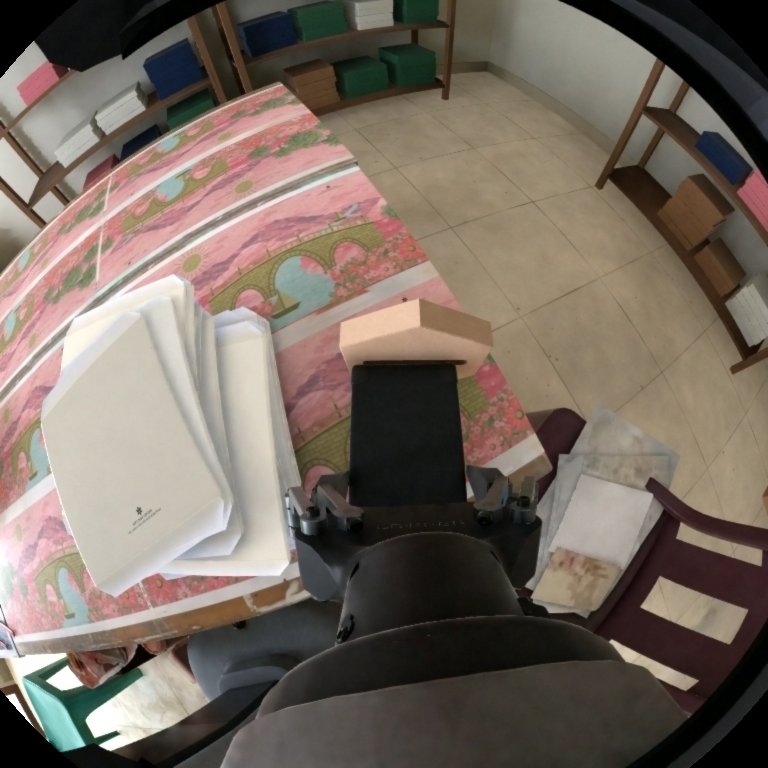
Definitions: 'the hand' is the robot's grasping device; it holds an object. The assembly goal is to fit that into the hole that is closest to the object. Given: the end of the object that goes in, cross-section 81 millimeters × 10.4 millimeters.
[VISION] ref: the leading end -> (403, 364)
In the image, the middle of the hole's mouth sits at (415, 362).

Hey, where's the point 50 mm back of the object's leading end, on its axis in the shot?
(406, 426)
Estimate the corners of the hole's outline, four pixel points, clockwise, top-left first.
(361, 360), (468, 359), (465, 364), (363, 365)
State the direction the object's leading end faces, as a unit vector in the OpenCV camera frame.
[-0.01, -0.89, 0.45]
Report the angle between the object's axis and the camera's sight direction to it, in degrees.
60 degrees
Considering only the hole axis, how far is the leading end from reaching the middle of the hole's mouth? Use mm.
1.7 mm
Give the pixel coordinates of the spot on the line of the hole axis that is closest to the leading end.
(415, 364)
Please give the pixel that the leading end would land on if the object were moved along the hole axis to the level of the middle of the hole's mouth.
(403, 362)
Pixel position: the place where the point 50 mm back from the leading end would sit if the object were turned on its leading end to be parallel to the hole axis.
(404, 428)
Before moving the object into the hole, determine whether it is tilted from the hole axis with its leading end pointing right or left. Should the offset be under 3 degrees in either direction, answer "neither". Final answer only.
neither
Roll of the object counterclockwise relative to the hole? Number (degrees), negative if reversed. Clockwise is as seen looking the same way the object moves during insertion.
-1
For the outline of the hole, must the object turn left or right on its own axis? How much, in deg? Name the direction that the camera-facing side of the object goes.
left, 1 degree
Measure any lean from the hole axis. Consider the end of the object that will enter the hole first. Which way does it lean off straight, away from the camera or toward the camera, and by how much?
Away from the camera, 9°
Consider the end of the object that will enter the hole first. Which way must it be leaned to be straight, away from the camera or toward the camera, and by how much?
Toward the camera, 9°
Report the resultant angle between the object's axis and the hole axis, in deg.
9 degrees
